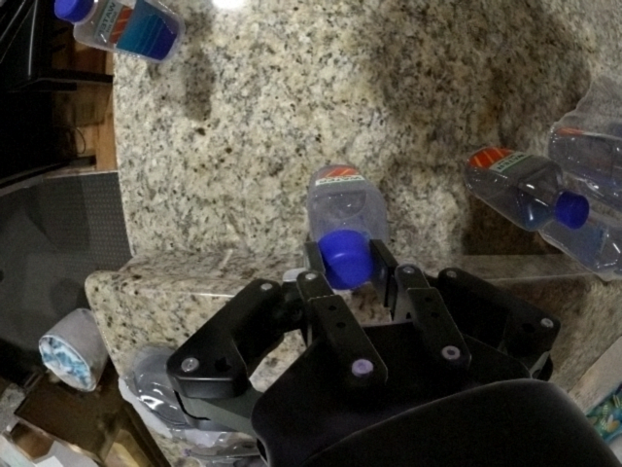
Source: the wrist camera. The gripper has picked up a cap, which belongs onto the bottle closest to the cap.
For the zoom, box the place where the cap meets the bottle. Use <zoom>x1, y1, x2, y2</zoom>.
<zoom>270, 200, 410, 340</zoom>
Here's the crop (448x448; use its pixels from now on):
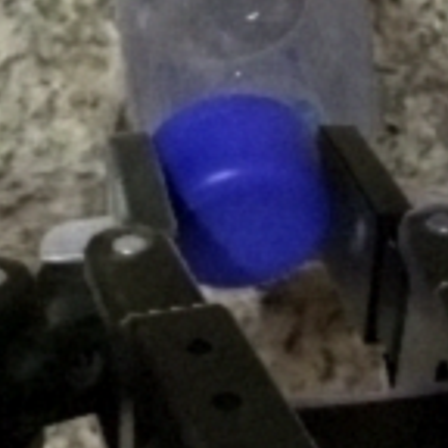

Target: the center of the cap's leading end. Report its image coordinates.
(228, 160)

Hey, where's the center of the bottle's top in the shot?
(277, 152)

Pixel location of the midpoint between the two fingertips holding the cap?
(228, 180)

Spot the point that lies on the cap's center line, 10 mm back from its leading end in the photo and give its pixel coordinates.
(237, 202)

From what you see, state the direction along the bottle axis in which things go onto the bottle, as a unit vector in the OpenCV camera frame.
[0.01, -0.36, 0.93]

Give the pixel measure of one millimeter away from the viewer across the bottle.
4.3

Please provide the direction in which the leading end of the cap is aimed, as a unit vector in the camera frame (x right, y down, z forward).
[-0.08, -0.66, 0.75]

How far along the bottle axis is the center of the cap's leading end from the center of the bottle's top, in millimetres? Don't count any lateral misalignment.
33 mm

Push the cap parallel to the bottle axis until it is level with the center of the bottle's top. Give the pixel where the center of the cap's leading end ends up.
(215, 94)

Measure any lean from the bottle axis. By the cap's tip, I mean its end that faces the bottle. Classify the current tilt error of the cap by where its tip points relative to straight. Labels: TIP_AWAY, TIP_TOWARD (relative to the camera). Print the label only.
TIP_TOWARD

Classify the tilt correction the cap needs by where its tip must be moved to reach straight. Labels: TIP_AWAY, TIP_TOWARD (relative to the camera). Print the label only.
TIP_AWAY

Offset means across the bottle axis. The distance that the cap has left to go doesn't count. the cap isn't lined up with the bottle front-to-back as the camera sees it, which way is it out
forward, toward the camera

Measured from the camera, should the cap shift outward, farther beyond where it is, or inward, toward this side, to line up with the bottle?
Outward

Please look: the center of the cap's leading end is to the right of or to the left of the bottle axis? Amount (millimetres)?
10 mm left

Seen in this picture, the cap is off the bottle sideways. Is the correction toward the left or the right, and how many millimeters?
Toward the right, 10 mm

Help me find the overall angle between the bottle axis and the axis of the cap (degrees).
21
